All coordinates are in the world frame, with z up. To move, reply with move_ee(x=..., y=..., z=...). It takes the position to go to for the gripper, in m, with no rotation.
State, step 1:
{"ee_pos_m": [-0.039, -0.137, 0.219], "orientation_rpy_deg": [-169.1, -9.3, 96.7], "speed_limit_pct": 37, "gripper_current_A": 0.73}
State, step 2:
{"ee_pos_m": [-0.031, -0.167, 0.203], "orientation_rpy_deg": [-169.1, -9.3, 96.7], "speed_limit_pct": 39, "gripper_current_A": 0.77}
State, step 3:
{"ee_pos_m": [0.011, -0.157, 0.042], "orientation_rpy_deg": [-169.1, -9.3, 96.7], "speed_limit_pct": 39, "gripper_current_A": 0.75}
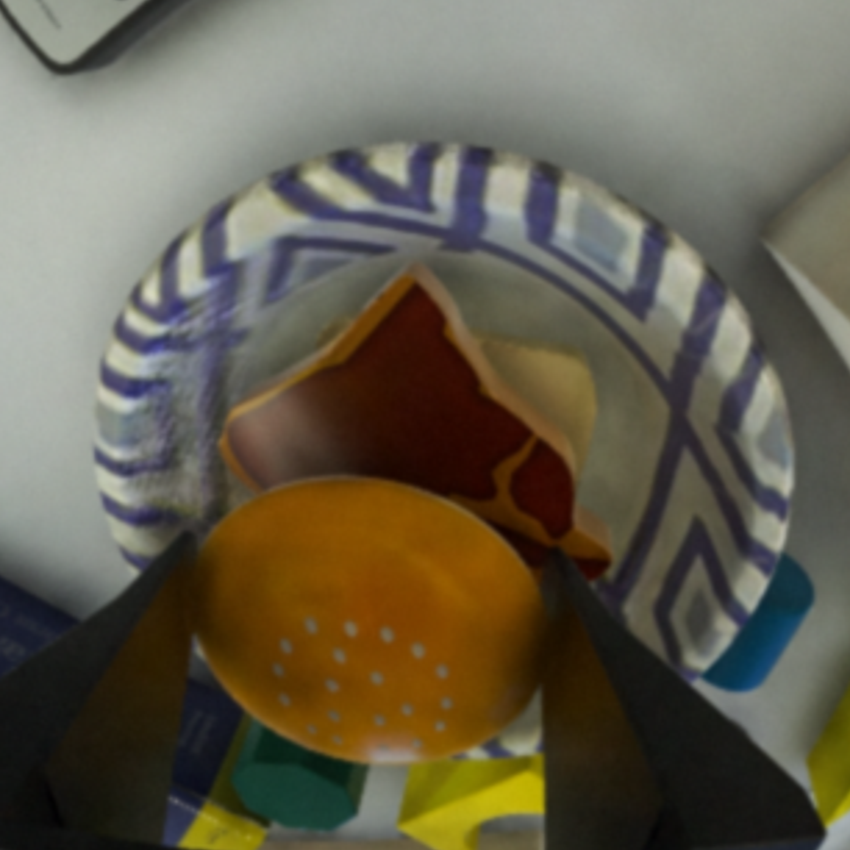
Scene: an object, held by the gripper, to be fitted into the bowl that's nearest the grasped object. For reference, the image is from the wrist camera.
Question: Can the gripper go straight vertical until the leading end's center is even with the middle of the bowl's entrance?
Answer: move_ee(x=0.011, y=-0.157, z=0.032)
